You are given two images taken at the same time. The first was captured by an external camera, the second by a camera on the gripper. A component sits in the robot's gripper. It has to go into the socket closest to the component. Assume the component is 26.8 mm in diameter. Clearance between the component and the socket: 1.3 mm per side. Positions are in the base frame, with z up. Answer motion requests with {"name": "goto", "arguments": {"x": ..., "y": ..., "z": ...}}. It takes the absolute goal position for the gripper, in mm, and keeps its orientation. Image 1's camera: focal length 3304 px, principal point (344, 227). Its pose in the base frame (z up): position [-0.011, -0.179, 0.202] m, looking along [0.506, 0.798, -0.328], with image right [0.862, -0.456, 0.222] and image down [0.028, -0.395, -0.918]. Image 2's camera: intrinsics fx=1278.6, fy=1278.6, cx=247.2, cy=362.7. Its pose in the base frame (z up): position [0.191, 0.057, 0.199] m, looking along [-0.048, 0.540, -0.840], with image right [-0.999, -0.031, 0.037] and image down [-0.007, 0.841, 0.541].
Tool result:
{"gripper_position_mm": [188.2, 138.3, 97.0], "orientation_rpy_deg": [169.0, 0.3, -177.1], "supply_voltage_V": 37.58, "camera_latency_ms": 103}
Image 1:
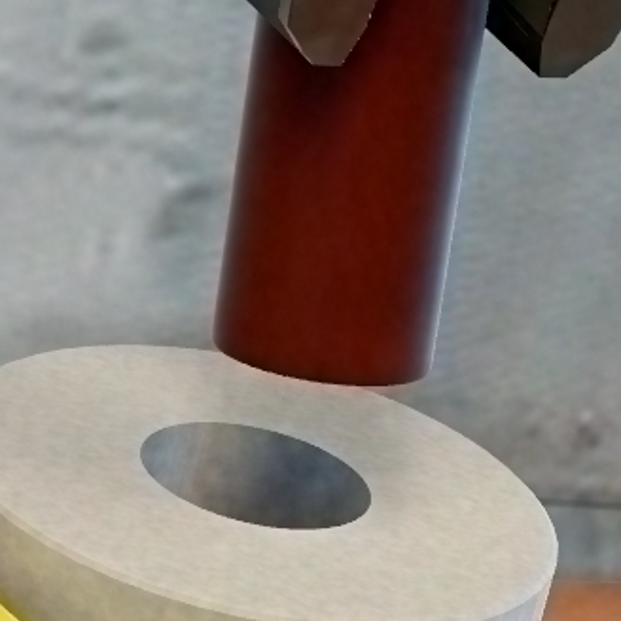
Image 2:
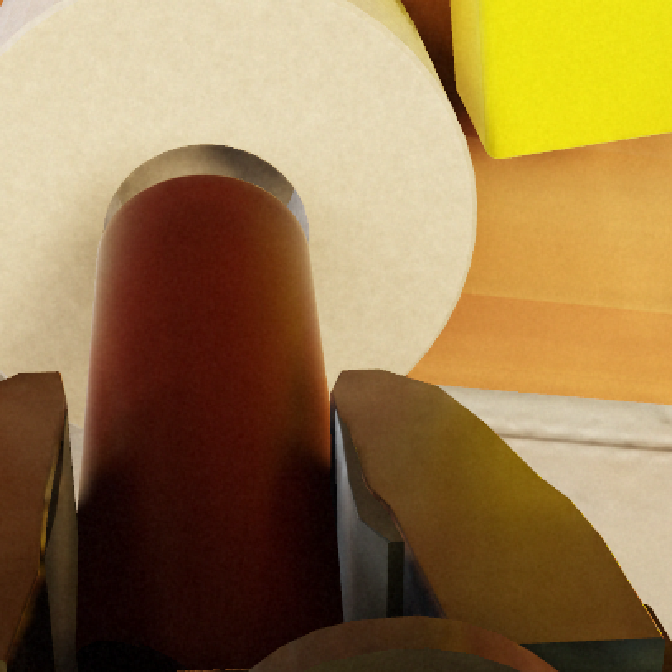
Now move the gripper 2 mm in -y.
{"name": "goto", "arguments": {"x": 188.2, "y": 136.3, "z": 97.0}}
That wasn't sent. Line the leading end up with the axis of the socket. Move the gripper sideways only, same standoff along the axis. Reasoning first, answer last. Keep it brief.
Now at [188.2, 138.3, 97.0]
Move by [-0.6, 7.0, 0.0]
x: 188.2 - 0.6 = 187.6
y: 138.3 + 7.0 = 145.3
z: 97.0 + 0.0 = 97.0
Final answer: {"name": "goto", "arguments": {"x": 187.6, "y": 145.3, "z": 97.0}}
